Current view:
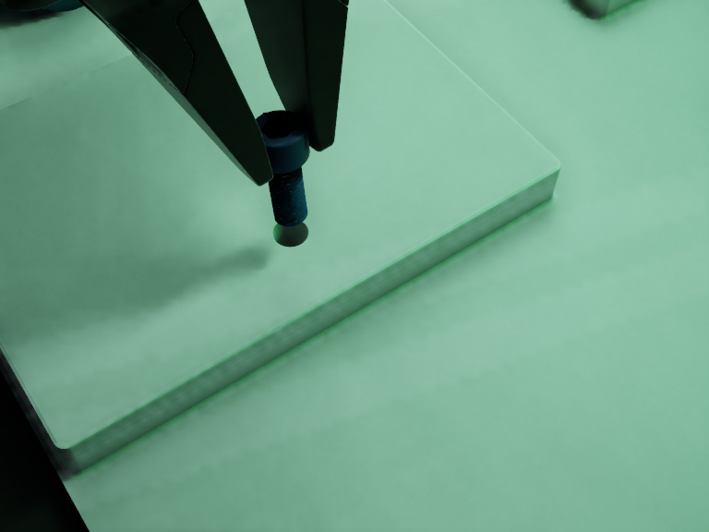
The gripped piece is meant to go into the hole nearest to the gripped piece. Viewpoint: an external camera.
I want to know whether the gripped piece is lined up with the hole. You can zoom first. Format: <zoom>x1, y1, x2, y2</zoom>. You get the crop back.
<zoom>180, 110, 360, 290</zoom>
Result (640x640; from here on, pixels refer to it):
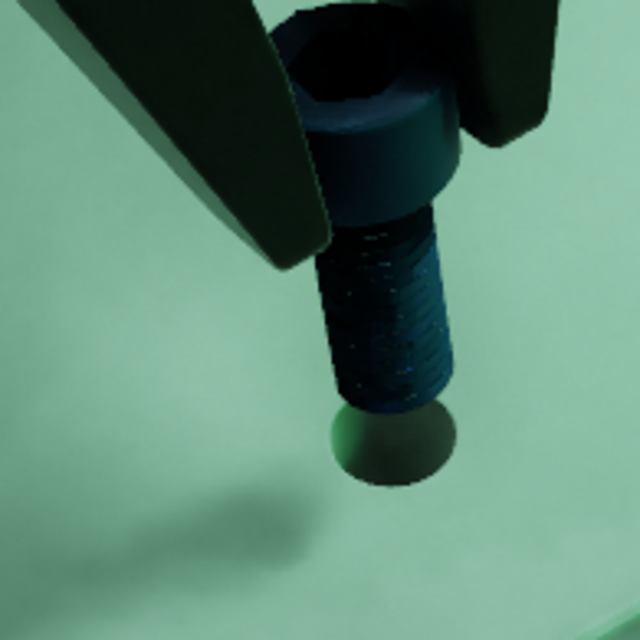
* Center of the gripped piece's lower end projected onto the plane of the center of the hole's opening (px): [401, 481]
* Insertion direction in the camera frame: [-0.02, 0.58, 0.82]
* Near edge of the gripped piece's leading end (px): [397, 420]
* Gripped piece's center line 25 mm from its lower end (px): [352, 101]
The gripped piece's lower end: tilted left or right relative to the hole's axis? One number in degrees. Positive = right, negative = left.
4.1
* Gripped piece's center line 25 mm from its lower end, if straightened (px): [382, 128]
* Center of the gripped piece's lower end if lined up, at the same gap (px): [386, 328]
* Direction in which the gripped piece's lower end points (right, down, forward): [0.06, 0.65, 0.76]
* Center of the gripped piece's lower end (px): [395, 376]
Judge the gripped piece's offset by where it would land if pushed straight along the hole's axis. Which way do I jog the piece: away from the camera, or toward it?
away
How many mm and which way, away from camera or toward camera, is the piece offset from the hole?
4 mm toward the camera.
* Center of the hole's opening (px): [392, 435]
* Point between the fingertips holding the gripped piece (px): [390, 162]
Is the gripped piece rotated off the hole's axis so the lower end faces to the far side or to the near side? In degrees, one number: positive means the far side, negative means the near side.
-5.8
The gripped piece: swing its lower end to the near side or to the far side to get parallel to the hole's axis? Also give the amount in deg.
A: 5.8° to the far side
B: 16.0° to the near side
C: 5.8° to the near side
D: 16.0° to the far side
A
